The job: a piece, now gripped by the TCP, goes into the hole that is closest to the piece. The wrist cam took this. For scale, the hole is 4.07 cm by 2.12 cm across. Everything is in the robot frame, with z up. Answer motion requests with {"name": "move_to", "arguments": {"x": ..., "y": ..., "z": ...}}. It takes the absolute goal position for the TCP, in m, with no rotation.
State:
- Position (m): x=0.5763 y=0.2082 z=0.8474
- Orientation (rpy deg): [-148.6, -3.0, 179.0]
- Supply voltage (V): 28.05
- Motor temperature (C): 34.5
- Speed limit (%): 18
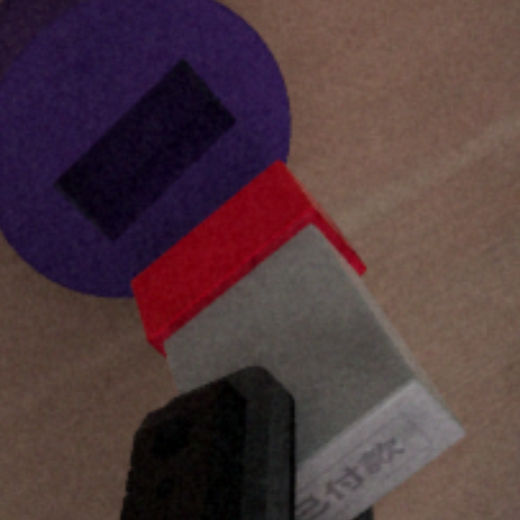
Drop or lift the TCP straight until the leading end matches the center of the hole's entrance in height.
{"name": "move_to", "arguments": {"x": 0.5763, "y": 0.2082, "z": 0.8075}}

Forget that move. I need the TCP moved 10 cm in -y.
{"name": "move_to", "arguments": {"x": 0.5763, "y": 0.1082, "z": 0.8474}}
